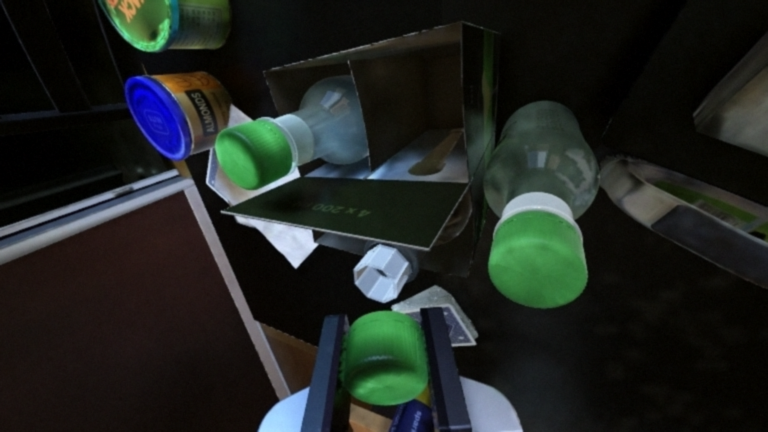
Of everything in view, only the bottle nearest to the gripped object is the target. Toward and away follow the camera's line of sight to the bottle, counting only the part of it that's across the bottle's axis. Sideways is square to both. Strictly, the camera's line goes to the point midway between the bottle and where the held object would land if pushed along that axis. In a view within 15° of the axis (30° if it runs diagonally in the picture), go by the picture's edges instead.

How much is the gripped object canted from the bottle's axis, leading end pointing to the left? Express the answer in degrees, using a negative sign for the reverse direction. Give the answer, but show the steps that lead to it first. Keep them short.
Leading end at (385, 335)
10 mm back along its center line: (385, 363)
If it were straight, that would be at (371, 360)
The difference has a component of 13.1 px to the right
At about 3.23 px/mm, that's 13.1 / 3.23 = 4.1 mm
Its tail end leans asin(4.1 / 10) = 24° that way, so its leading end points to the left
Answer: +24
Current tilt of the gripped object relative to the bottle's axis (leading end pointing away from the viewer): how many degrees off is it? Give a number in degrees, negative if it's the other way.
+11
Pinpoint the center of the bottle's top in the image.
(374, 283)
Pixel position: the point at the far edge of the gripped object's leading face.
(373, 356)
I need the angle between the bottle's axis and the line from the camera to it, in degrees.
51°
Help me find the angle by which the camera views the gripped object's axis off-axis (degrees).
54°
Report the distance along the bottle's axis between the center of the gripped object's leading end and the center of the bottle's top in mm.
16.8 mm
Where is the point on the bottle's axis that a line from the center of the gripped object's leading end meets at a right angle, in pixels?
(353, 314)
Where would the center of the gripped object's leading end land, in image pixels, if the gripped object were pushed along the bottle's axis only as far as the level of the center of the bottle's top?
(403, 301)
